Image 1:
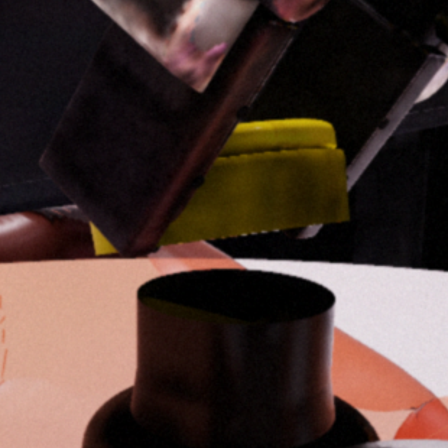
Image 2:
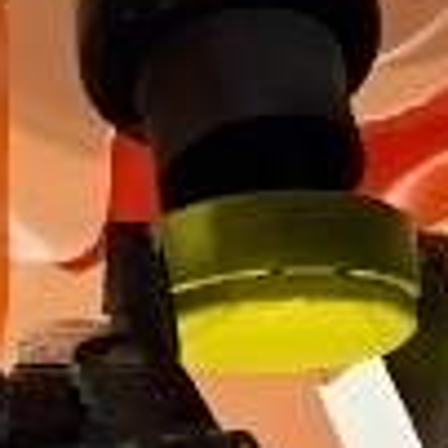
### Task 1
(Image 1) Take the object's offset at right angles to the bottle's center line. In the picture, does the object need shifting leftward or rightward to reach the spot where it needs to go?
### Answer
It needs shifting rightward.

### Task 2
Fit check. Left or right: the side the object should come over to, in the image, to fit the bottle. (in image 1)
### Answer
Right

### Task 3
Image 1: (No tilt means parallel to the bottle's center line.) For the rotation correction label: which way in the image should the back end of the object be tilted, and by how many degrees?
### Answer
Right, 9°

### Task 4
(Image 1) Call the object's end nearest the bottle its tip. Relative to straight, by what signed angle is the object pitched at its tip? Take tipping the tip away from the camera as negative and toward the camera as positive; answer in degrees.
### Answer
+13°
